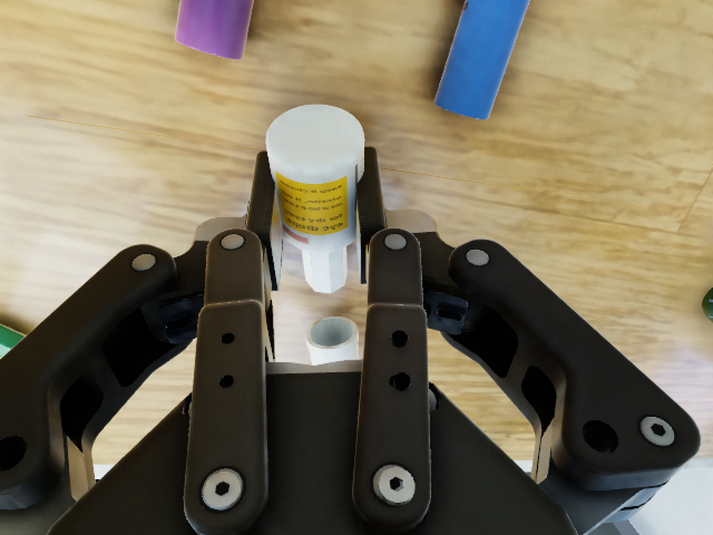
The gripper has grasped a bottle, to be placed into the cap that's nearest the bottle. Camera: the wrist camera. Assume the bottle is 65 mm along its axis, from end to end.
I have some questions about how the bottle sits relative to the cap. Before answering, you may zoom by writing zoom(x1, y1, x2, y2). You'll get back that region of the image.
zoom(130, 110, 460, 440)
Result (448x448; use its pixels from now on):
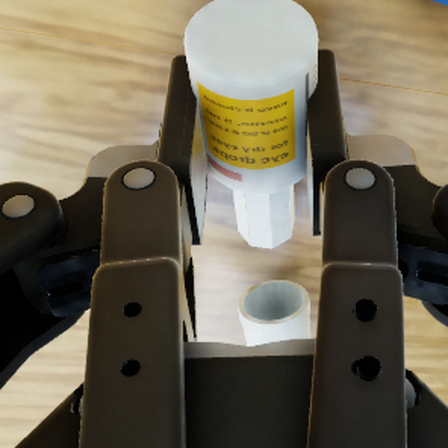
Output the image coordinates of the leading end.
[266, 225]
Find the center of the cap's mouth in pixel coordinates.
[273, 300]
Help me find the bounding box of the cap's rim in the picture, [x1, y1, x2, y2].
[243, 282, 303, 320]
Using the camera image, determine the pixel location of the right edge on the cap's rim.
[303, 296]
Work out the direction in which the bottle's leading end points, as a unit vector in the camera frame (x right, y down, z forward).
[0.00, 0.58, 0.82]
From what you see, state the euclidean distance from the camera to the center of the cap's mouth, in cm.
19.4 cm
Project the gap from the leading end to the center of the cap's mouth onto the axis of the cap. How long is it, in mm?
20.5 mm
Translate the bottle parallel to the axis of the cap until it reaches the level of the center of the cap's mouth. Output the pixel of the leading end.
[275, 287]
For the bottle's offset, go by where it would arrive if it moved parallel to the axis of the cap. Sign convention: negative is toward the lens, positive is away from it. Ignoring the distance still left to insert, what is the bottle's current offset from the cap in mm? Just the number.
5.9
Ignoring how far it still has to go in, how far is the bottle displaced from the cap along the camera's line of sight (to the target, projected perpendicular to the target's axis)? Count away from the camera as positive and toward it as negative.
+5.9 mm
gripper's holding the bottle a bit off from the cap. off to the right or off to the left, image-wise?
to the right
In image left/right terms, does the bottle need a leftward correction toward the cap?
Yes
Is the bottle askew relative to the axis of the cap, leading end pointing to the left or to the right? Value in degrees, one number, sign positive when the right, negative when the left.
-2
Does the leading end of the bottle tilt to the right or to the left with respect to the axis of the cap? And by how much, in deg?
2 deg left
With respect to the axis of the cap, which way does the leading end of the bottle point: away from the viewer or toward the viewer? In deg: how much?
24 deg away
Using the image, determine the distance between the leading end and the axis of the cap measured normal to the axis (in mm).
6.0
